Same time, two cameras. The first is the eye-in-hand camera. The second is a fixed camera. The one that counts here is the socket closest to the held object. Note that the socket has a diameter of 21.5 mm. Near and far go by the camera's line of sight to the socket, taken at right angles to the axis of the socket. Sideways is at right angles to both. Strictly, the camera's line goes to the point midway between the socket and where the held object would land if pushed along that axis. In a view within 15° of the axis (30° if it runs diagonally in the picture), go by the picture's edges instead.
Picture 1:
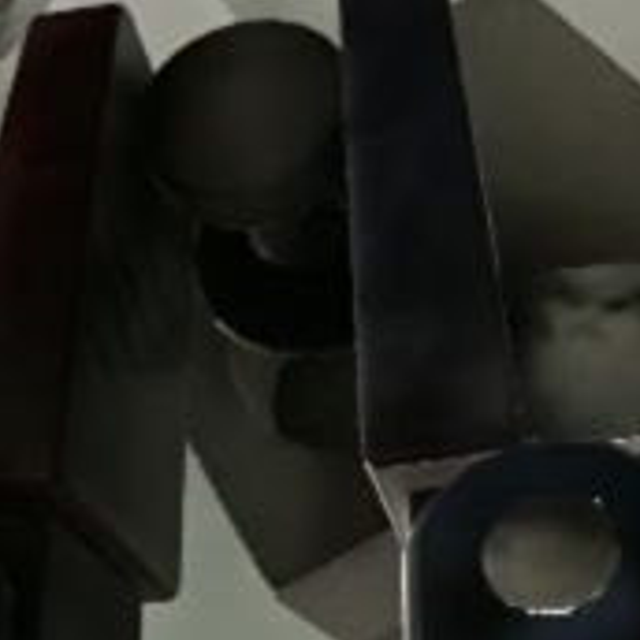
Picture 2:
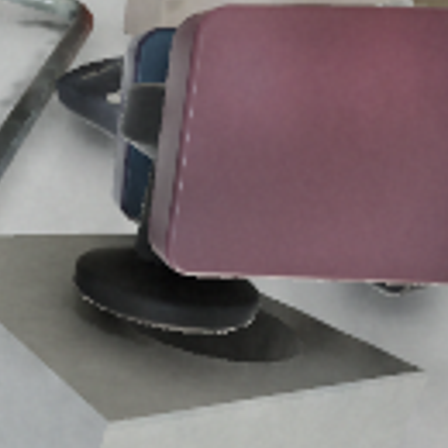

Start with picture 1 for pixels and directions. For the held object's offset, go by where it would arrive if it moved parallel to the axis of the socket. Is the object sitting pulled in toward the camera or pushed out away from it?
Pushed out away from the camera, 6.6 mm.
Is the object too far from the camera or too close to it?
Too far from the camera, by 6.6 mm.
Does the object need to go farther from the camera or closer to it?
Closer to the camera, by 6.6 mm.
